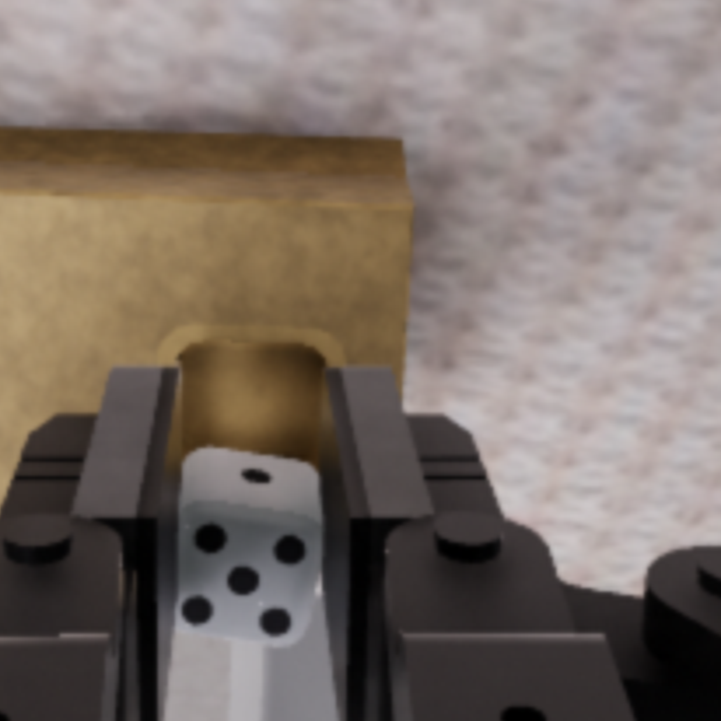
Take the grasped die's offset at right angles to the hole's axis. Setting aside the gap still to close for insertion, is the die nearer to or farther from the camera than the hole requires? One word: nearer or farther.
farther

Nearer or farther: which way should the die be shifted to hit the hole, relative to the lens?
Nearer

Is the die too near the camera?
No

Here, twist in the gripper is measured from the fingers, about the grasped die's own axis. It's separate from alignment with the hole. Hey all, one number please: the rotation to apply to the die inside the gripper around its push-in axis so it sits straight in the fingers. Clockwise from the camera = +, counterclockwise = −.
-10°

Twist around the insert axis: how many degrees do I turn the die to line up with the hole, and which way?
8°, counterclockwise

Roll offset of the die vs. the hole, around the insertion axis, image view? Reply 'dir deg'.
cw 8
